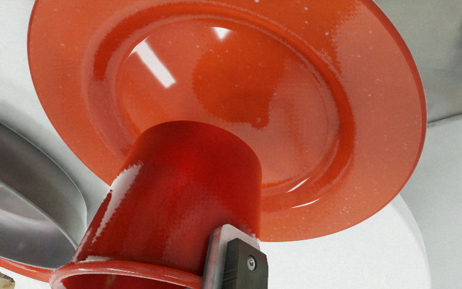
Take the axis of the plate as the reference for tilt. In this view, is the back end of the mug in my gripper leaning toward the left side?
No
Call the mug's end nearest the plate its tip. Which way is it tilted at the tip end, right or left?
left
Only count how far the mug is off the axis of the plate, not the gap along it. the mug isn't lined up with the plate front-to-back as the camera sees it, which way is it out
forward, toward the camera
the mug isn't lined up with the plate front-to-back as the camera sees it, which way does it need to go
back, away from the camera
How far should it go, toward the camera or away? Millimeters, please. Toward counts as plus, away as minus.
-10.9 mm
